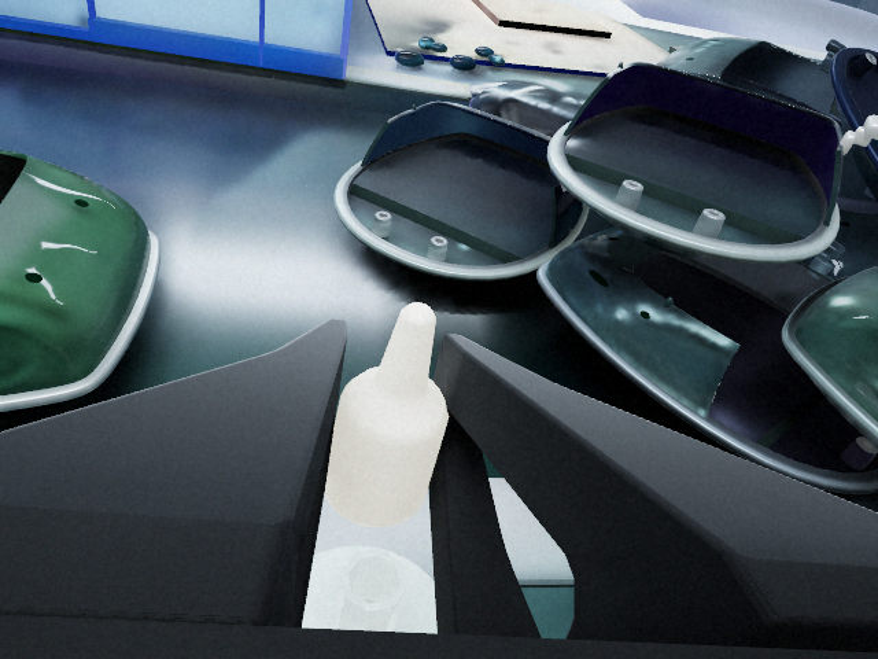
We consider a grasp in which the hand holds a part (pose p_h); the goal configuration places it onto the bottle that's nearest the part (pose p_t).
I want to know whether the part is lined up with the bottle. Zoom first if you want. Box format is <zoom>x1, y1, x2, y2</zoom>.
<zoom>80, 119, 620, 659</zoom>
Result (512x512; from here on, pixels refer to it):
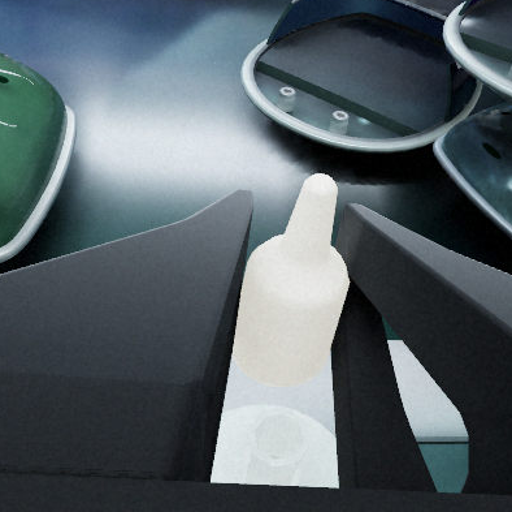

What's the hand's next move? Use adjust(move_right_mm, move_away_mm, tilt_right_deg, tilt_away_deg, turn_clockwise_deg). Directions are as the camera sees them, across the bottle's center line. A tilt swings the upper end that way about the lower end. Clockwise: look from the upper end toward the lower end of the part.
adjust(3.4, 0.0, 0, -2, 0)

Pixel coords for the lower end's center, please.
[280, 345]

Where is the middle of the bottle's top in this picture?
[278, 435]

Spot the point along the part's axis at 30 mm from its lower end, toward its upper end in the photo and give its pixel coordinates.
[308, 212]

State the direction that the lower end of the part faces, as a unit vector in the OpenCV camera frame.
[-0.19, 0.78, 0.59]

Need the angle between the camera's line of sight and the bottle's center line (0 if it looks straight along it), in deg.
29.8 degrees

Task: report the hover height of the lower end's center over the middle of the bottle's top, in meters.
0.0289 m

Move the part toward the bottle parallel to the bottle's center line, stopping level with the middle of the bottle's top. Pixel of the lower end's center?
[262, 432]
